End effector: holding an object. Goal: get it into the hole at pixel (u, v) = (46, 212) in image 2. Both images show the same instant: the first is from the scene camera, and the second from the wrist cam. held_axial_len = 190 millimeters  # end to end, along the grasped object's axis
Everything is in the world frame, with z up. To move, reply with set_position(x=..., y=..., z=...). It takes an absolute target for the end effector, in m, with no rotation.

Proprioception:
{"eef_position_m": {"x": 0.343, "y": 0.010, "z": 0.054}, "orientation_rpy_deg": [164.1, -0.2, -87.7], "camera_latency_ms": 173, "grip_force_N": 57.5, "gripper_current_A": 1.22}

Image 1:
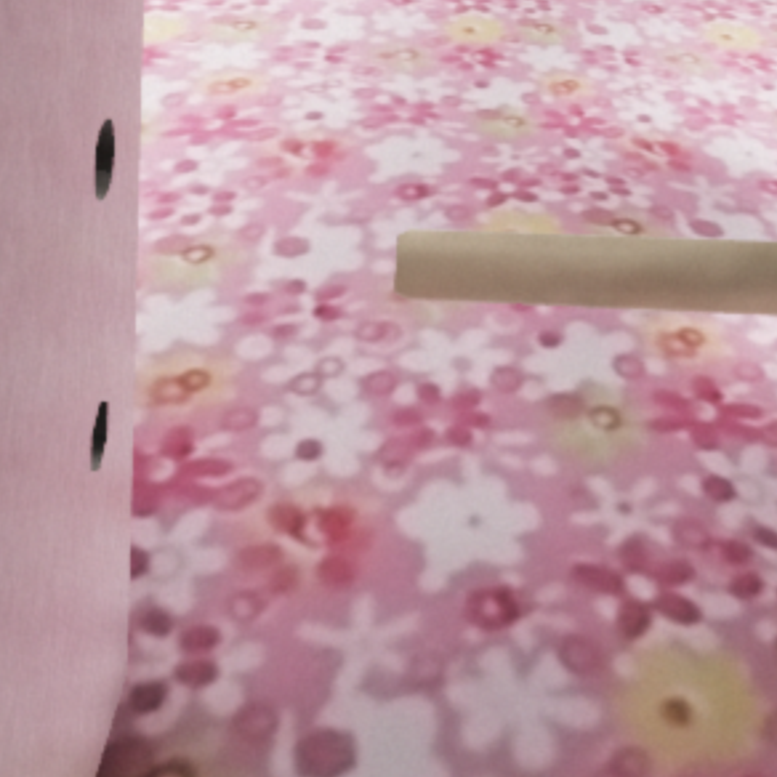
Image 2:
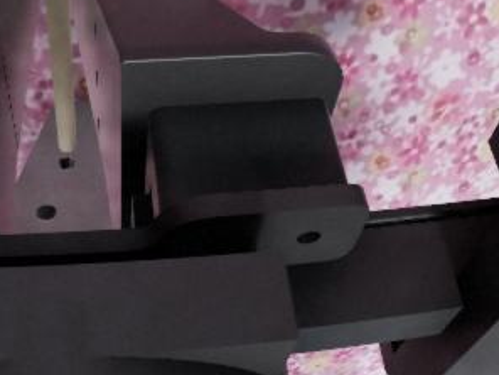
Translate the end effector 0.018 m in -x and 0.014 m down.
set_position(x=0.325, y=0.010, z=0.040)
